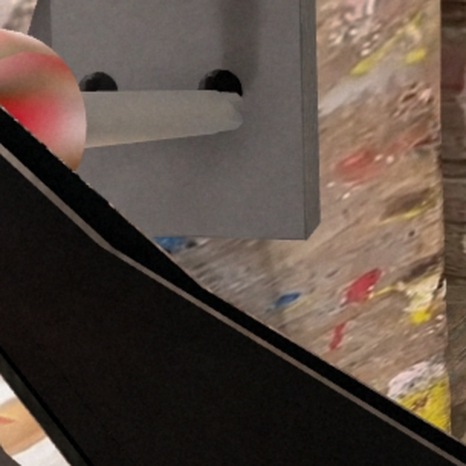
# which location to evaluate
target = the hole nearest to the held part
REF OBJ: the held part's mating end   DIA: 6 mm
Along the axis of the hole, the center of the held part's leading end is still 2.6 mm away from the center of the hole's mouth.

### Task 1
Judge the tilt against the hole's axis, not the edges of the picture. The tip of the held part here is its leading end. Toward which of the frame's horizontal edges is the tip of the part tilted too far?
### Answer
Toward the bottom edge
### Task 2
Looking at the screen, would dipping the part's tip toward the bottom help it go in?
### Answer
No
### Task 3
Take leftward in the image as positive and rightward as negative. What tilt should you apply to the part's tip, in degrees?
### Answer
6°
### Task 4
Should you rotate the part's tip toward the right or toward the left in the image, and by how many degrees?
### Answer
Toward the left, 6°
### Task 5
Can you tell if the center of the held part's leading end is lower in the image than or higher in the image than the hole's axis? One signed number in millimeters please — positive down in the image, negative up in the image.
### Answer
2.4
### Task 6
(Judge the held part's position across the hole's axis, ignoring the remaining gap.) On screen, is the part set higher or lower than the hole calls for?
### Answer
lower
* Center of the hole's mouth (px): (219, 91)
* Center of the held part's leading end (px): (233, 110)
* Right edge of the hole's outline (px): (242, 92)
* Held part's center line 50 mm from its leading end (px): (99, 118)
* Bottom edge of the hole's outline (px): (219, 114)
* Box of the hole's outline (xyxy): [197, 69, 242, 113]
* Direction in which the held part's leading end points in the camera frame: [0.46, -0.01, 0.89]
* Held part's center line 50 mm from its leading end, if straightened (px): (144, 151)
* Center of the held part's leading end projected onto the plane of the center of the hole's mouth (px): (237, 108)
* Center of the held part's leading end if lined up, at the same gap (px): (216, 93)
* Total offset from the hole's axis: 3.5 mm
